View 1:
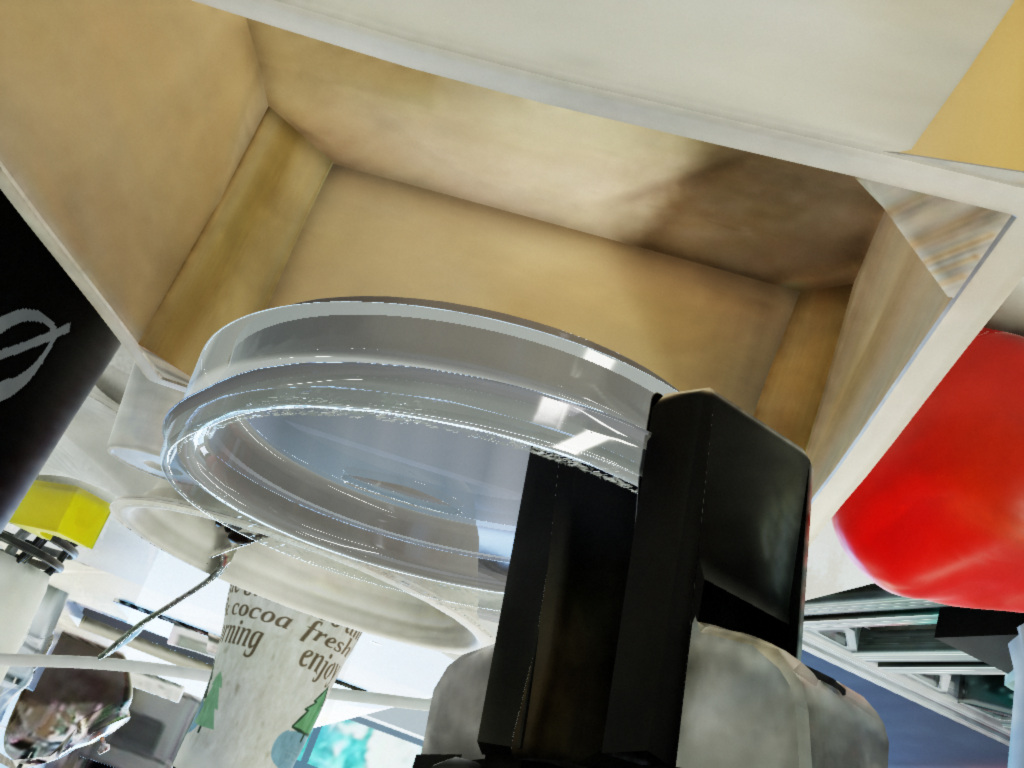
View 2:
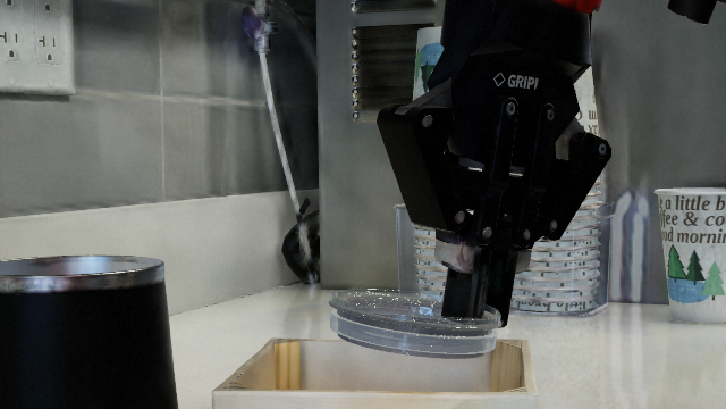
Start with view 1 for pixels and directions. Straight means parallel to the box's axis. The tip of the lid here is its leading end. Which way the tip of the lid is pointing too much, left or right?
It points too much to the left.
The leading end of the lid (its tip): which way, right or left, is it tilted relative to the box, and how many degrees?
Left, 7°
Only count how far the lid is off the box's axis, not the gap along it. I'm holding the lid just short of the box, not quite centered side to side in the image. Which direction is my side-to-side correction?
Leftward.
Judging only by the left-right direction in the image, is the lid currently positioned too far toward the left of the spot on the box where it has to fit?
No
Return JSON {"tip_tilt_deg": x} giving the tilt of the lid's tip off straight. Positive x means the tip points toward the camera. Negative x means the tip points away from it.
{"tip_tilt_deg": -2}
